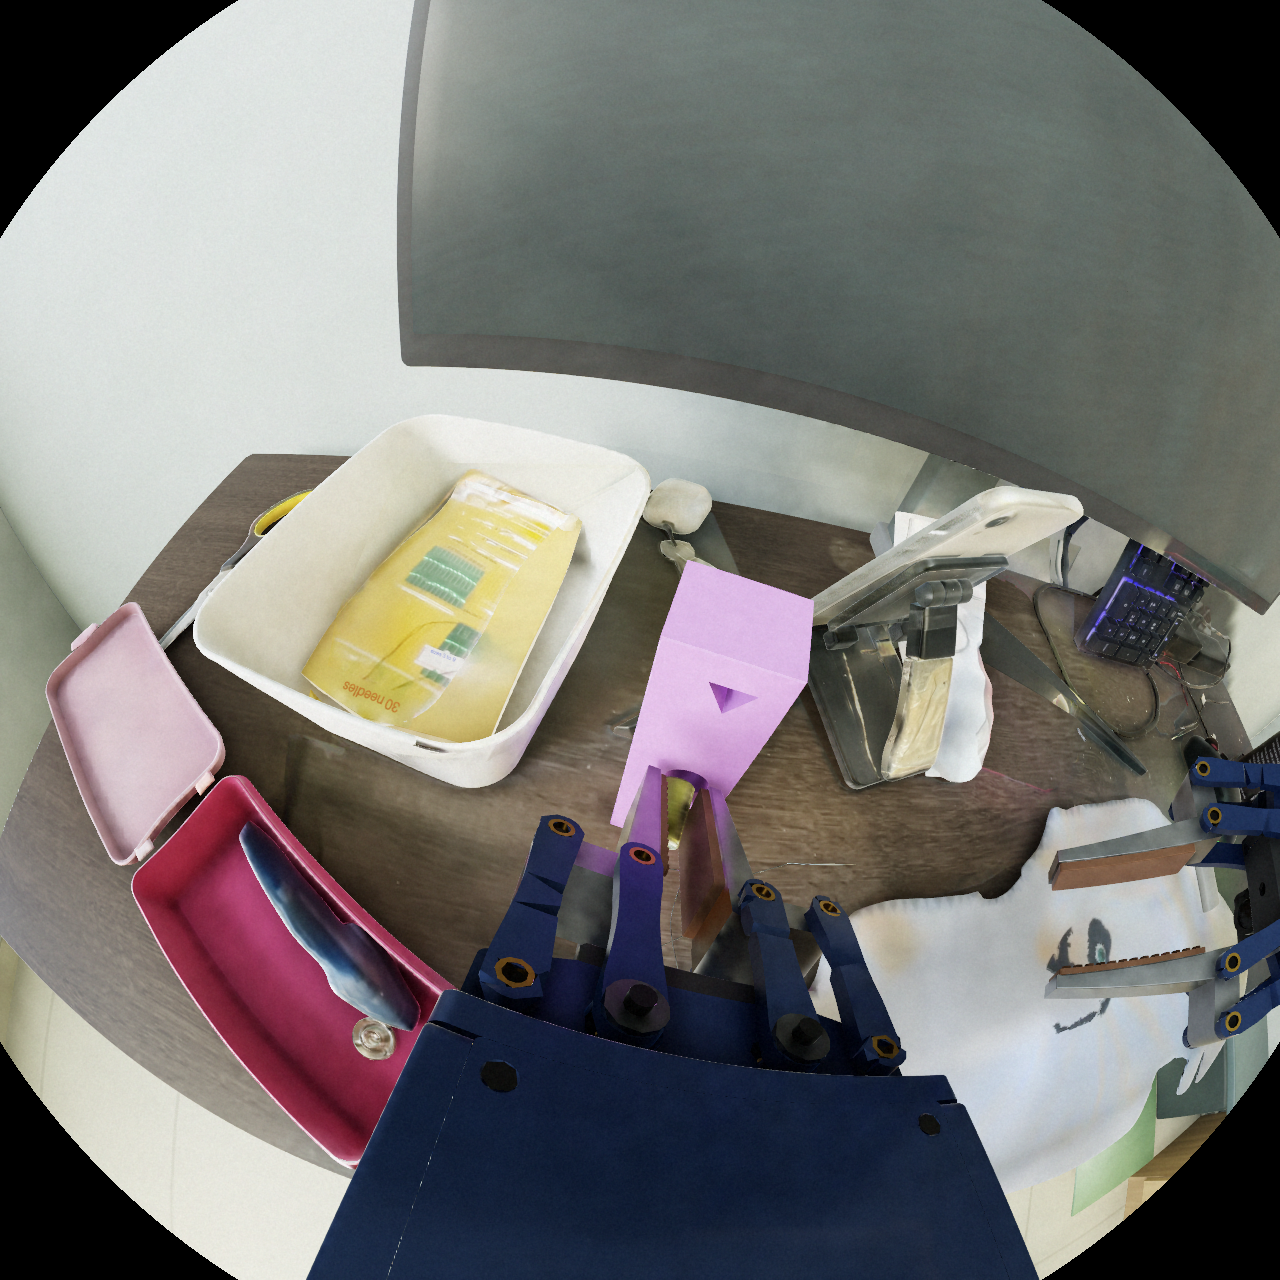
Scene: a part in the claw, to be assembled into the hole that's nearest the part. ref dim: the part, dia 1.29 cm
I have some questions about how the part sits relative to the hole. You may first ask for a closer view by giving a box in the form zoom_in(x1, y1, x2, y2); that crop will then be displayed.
zoom_in(630, 710, 740, 820)
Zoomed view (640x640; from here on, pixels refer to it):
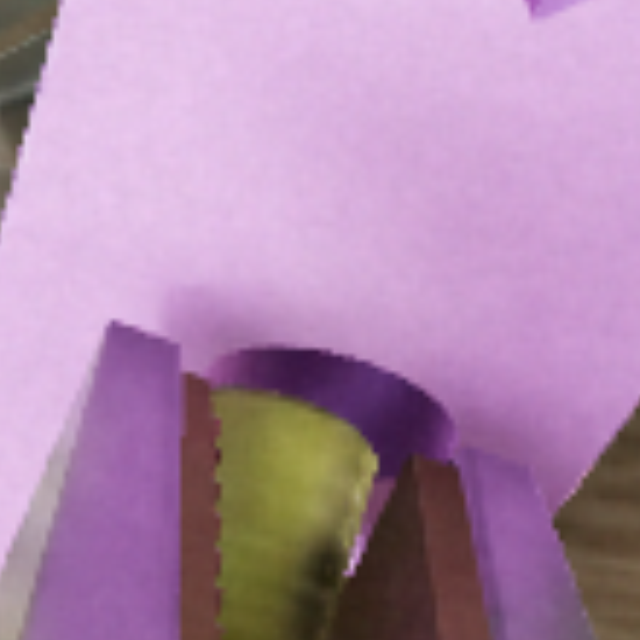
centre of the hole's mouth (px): x=328, y=415
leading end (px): x=277, y=425
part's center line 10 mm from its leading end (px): x=233, y=578
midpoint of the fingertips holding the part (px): x=253, y=576
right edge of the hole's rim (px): x=459, y=449
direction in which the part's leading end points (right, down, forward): [0.28, -0.79, 0.55]
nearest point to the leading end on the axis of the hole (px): x=321, y=440
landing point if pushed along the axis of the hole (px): x=284, y=400

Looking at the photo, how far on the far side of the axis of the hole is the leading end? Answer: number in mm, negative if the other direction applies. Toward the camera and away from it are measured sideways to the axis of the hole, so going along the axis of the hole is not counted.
-0.4

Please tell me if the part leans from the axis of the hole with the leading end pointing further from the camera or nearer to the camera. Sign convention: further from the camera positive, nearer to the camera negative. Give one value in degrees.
-7
